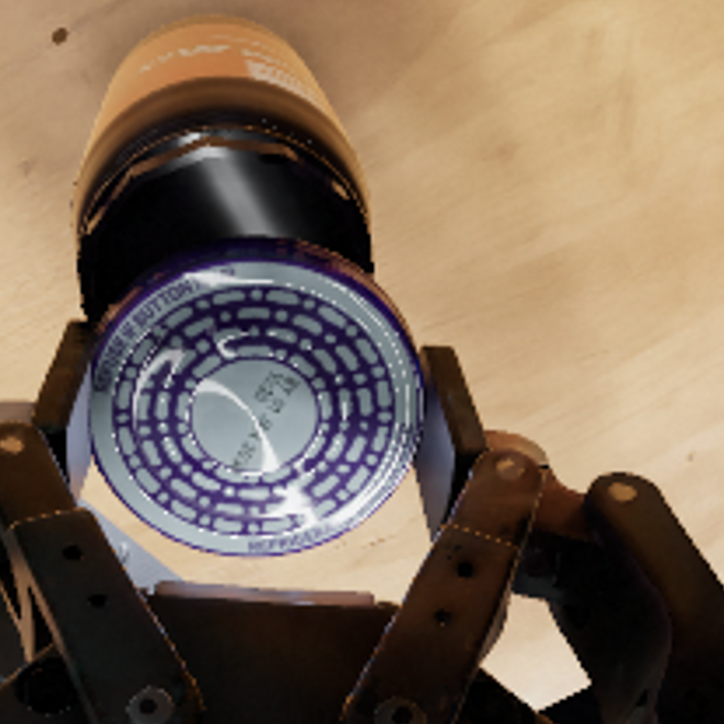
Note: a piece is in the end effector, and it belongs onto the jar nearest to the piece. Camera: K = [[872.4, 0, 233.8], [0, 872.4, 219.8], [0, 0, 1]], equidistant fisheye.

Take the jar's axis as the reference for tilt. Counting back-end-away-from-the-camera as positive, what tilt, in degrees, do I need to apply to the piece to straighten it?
9 degrees

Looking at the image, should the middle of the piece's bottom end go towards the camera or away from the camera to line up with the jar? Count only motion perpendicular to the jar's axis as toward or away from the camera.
Towards

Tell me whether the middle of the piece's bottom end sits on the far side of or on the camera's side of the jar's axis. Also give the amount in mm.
Far side, 18.7 mm

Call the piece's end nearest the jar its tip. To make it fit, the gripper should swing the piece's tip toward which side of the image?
Left

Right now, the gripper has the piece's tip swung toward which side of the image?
Right

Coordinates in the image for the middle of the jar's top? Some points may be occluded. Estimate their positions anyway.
(227, 288)

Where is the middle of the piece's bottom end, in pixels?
(253, 398)

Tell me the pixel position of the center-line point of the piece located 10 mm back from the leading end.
(254, 421)

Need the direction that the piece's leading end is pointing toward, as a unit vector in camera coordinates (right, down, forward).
[0.01, -0.24, 0.97]

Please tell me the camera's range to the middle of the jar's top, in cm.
17.5 cm

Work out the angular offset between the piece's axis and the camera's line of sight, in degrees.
26 degrees

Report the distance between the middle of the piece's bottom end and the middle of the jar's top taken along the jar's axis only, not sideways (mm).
12.3 mm

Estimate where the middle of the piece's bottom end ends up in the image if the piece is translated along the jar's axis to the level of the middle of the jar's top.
(249, 365)

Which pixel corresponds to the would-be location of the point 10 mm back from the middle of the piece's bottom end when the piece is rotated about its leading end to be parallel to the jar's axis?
(257, 427)

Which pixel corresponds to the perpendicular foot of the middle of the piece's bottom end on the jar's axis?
(230, 317)
